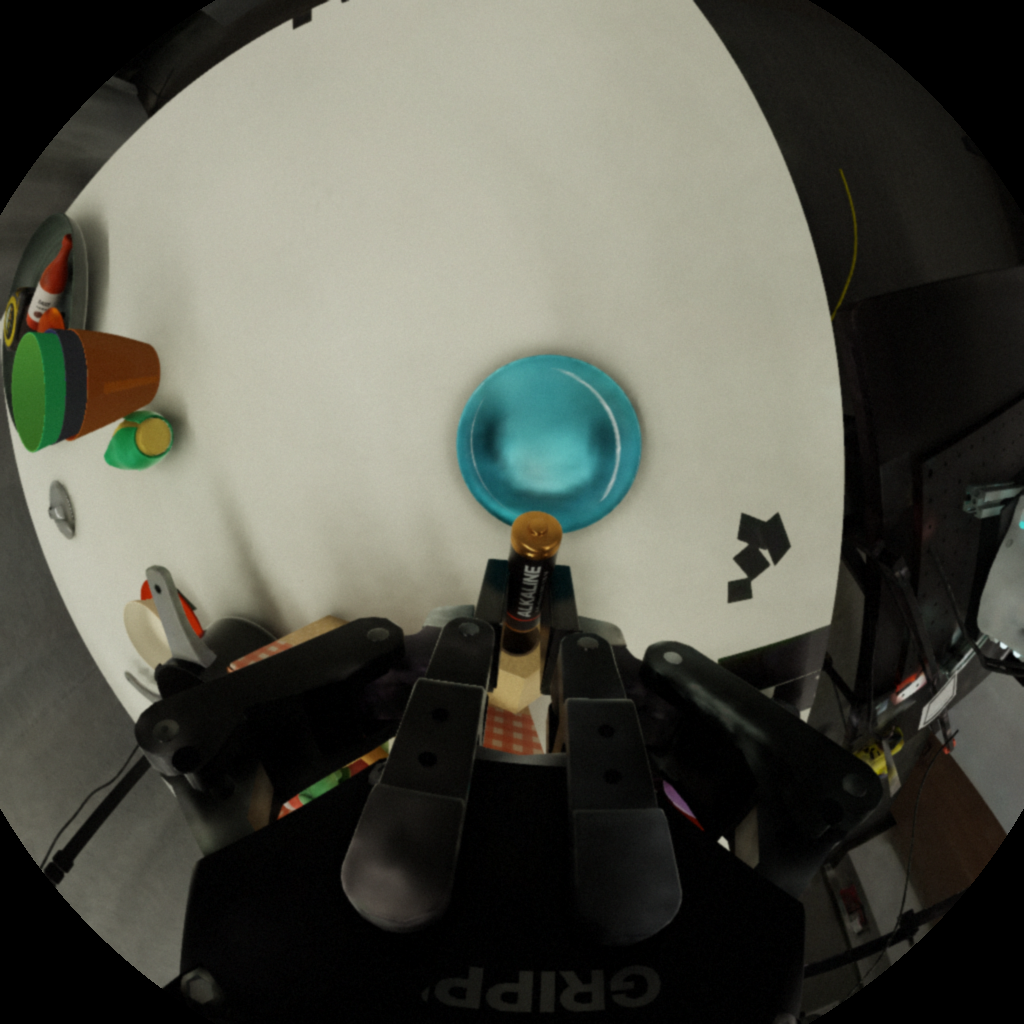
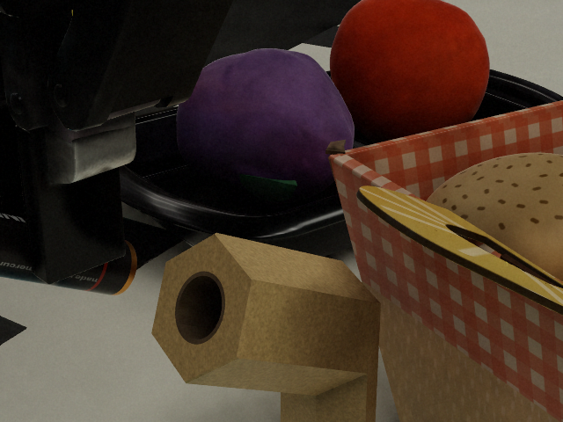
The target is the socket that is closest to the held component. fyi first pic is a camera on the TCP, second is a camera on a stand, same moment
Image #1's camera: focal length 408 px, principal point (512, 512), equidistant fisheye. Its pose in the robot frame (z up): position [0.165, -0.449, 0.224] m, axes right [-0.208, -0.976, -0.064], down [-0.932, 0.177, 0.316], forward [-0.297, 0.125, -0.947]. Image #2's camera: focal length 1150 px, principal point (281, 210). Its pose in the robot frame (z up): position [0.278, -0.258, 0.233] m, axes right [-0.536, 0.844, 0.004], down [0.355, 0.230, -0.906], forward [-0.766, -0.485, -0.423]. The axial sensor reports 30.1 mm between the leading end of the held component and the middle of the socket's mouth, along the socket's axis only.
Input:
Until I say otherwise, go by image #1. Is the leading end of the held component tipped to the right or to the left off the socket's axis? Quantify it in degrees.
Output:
0°
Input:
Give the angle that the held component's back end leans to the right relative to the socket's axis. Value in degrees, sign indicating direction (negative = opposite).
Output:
0
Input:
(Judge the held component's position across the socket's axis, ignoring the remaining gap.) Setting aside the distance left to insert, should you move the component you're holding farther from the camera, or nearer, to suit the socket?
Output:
Farther
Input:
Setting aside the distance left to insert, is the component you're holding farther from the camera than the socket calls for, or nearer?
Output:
Nearer
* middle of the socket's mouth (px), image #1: (517, 636)
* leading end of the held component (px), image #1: (521, 616)
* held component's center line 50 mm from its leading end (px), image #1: (537, 525)
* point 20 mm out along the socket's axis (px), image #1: (521, 613)
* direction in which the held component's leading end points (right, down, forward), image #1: [-0.07, 0.69, 0.72]
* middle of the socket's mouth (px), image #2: (199, 307)
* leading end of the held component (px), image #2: (120, 268)
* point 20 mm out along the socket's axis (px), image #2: (142, 298)
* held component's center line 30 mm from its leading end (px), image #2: (18, 248)
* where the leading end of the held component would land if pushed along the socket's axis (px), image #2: (208, 283)
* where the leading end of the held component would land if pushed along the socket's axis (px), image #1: (515, 650)
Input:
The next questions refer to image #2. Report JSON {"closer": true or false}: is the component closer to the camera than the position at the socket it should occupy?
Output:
{"closer": true}
